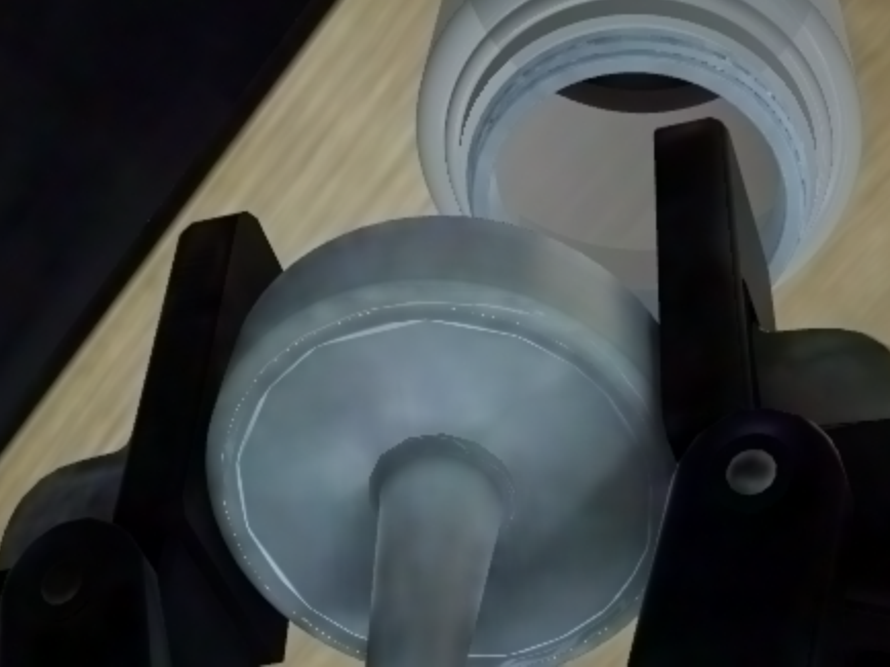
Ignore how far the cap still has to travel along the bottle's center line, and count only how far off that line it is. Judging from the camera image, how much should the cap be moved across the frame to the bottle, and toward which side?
14.9 mm toward the right
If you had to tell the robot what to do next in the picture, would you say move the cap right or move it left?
I'd say move it right.
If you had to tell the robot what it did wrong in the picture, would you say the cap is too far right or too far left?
I'd say it's too far left.
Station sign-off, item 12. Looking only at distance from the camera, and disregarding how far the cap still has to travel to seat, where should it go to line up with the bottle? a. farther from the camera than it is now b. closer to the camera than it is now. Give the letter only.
b
